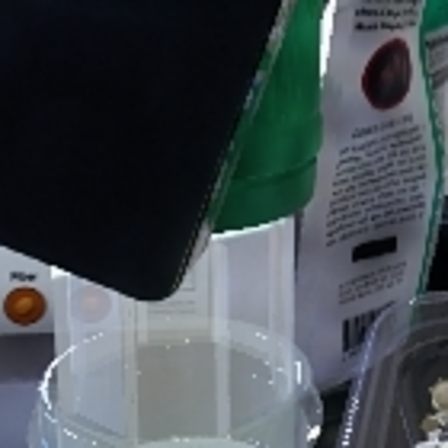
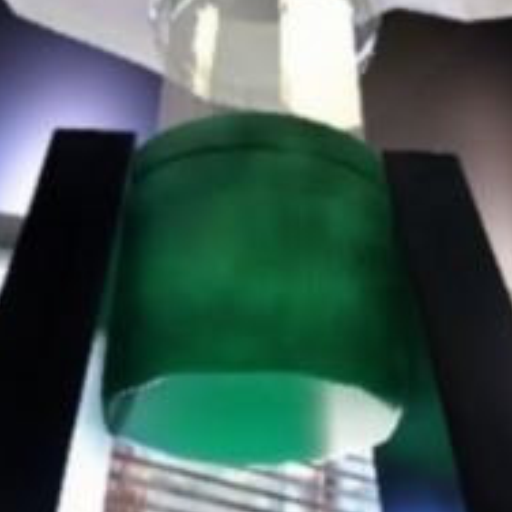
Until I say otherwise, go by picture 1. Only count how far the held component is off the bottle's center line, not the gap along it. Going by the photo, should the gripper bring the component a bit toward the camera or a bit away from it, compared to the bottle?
A bit toward the camera, 0.8 mm.
